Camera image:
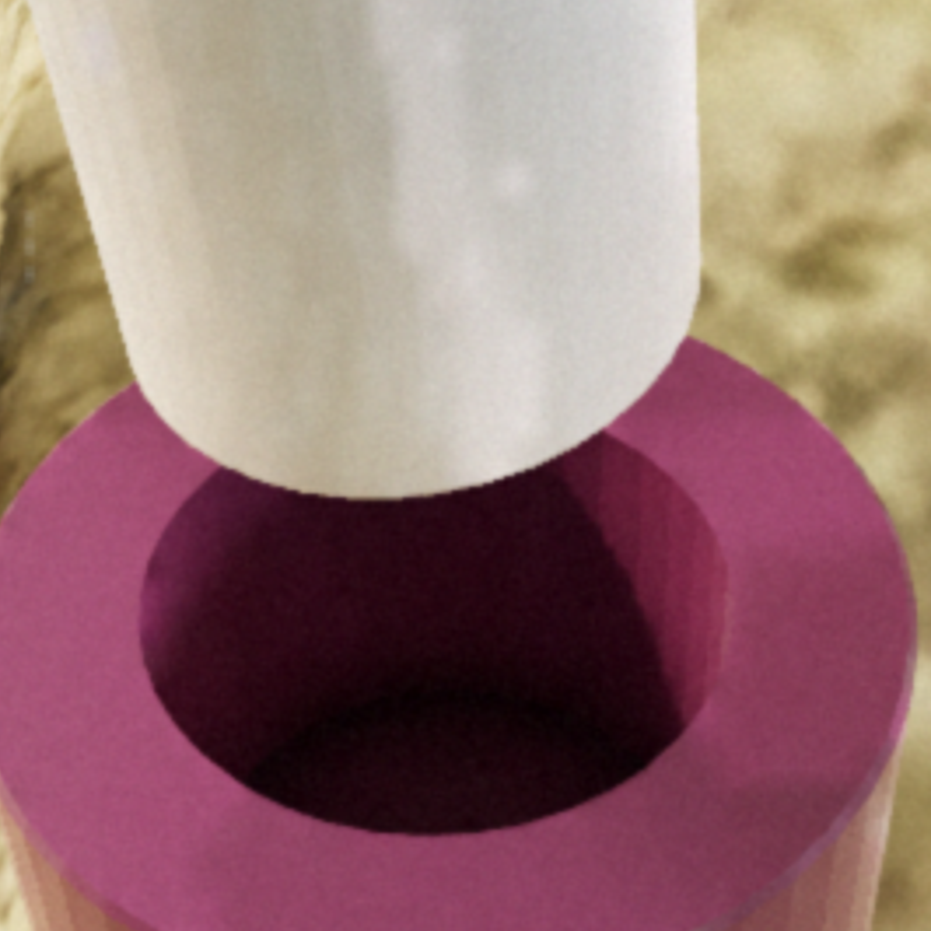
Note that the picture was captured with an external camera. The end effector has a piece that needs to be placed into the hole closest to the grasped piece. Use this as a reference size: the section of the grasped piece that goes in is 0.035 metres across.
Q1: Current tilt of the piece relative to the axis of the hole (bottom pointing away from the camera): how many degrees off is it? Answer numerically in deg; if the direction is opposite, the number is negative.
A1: +1
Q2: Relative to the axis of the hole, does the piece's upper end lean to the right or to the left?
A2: left
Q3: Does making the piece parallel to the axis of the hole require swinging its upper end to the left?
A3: no
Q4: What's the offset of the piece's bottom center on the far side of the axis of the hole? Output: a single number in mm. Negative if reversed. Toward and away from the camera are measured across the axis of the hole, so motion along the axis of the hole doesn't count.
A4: +1
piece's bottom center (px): (411, 303)
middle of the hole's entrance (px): (432, 597)
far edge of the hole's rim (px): (420, 392)
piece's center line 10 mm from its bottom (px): (389, 172)
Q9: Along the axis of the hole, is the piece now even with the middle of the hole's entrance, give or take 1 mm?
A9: no
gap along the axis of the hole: 26 mm
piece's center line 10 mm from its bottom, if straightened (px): (403, 169)
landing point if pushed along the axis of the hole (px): (428, 591)
